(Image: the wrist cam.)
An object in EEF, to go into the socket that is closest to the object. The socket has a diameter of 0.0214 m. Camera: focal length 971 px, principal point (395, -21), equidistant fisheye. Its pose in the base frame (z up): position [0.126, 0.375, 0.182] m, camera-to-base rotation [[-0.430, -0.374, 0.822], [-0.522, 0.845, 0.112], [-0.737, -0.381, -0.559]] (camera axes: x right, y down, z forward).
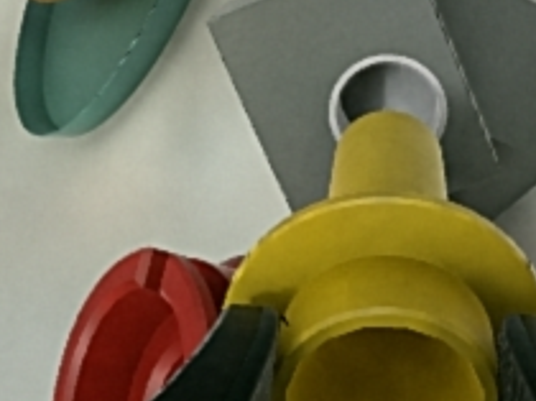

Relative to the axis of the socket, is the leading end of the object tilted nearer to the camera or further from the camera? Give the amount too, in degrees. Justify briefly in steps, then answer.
If it were straight, the object would be seen about 18° from end-on
It's seen about 22° from end-on
Its back end leans 22 - 18 = 4° further from the camera, so its leading end points nearer to the camera
Answer: nearer, 4°
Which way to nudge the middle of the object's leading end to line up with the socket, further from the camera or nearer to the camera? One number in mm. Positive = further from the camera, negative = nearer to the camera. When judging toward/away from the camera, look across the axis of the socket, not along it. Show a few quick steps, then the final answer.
Leading end at (388, 159), socket at (388, 112)
Gap along the axis ≈ 17.0 mm
Pushed straight in, it lands at (388, 133)
Its miss has a component of 20.6 px further from the camera
Scale that way ≈ 4.7 px/mm
Offset = 20.6 / 4.7 = 4.4 mm
Answer: -4.4
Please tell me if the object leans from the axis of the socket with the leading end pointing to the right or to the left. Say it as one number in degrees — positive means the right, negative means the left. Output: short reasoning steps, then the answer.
Leading end at (388, 159)
50 mm back along its center line: (386, 290)
If it were straight, that would be at (387, 271)
The difference has a component of 0.8 px to the left
At about 7.2 px/mm, that's 0.8 / 7.2 = 0.1 mm
Its back end leans asin(0.1 / 50) = 0° that way
Answer: 0
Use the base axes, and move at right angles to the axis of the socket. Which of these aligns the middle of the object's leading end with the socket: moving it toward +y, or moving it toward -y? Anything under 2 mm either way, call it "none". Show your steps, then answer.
Move to the right ≈ -0.2 mm, along [-0.43, -0.51, -0.74]
Move further from the camera ≈ -4.4 mm, along [-0.26, 0.86, -0.44]
y: -0.2 × -0.51 + -4.4 × 0.86 = -3.7 mm
Answer: -y
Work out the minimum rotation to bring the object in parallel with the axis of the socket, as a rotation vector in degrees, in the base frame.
[2, 2, 3]
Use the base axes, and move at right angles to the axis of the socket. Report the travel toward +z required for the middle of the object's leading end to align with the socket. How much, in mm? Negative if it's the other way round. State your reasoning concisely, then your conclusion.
Move to the right ≈ -0.2 mm, along [-0.43, -0.51, -0.74]
Move further from the camera ≈ -4.4 mm, along [-0.26, 0.86, -0.44]
z: -0.2 × -0.74 + -4.4 × -0.44 = 2.1 mm
Answer: 2.1
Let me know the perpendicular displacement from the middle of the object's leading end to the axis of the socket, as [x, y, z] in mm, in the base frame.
[1.2, -3.7, 2.1]
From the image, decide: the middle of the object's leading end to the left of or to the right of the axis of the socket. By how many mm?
right, 0.2 mm
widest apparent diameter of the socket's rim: 105 px
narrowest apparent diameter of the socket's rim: 101 px
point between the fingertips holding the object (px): (388, 368)
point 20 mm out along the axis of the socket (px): (387, 141)
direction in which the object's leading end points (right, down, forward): [0.00, -0.19, 0.98]
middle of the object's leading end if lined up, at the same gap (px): (387, 137)
